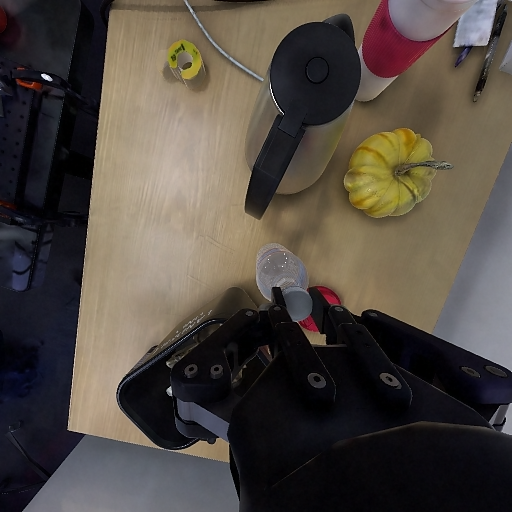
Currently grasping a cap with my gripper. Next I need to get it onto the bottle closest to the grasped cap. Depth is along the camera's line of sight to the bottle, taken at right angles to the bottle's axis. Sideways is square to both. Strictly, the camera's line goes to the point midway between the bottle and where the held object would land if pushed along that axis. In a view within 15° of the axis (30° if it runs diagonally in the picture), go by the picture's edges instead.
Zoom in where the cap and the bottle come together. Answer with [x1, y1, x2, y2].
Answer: [240, 230, 340, 330]
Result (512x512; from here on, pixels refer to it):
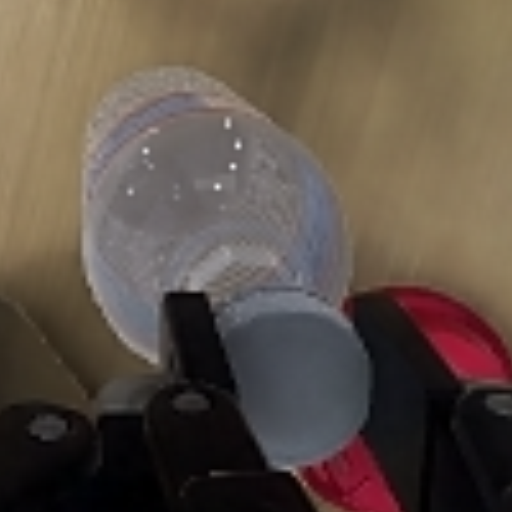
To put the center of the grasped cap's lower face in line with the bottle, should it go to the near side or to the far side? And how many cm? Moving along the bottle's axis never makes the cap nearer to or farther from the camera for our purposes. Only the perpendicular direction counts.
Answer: near side, 0.17 cm
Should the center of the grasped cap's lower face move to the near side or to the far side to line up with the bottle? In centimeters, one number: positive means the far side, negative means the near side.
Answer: -0.17
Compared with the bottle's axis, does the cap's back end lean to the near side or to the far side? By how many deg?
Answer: near side, 1°
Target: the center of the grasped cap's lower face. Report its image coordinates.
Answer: [274, 361]
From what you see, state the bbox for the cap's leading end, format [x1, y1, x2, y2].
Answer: [190, 280, 358, 440]
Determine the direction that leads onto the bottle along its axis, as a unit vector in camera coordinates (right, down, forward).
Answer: [0.01, -0.16, 0.99]
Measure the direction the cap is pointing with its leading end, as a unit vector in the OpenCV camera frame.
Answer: [0.01, -0.15, 0.99]
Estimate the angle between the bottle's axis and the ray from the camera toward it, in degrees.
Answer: 21°
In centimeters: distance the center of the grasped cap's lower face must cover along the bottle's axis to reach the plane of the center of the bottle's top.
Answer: Can't tell exactly at this size: probably 1.90 to 3.90 cm. A closer look would settle it.
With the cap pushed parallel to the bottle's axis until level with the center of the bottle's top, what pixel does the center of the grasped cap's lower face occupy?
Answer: [253, 318]
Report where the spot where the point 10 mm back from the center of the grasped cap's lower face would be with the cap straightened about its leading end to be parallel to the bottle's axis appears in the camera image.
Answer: [286, 385]
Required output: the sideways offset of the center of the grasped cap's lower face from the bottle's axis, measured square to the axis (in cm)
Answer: 0.18 cm
